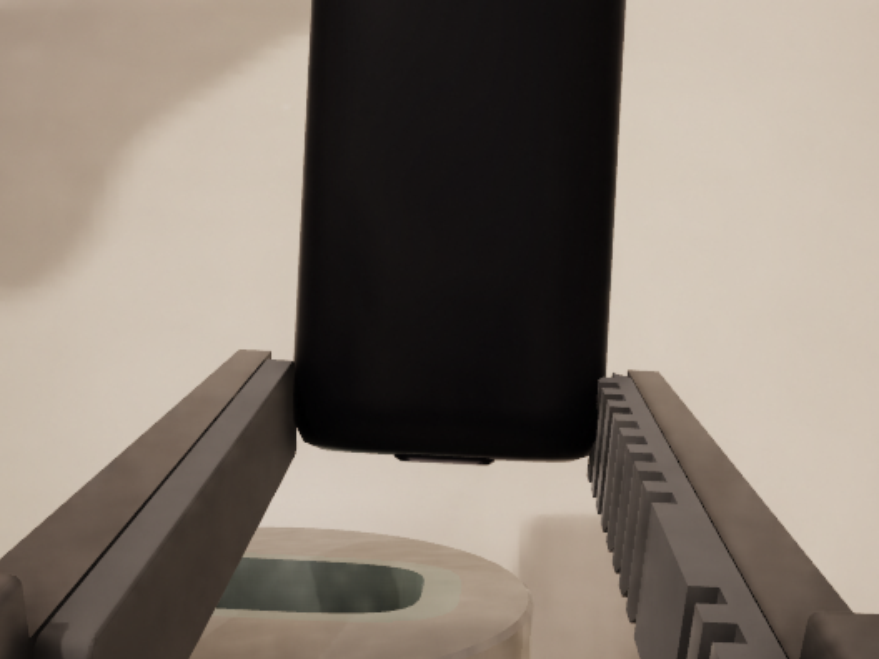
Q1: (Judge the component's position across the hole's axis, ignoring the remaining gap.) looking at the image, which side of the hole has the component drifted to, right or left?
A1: right
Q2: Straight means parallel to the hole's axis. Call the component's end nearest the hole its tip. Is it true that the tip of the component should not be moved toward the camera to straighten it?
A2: Yes
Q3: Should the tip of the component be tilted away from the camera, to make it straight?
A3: Yes
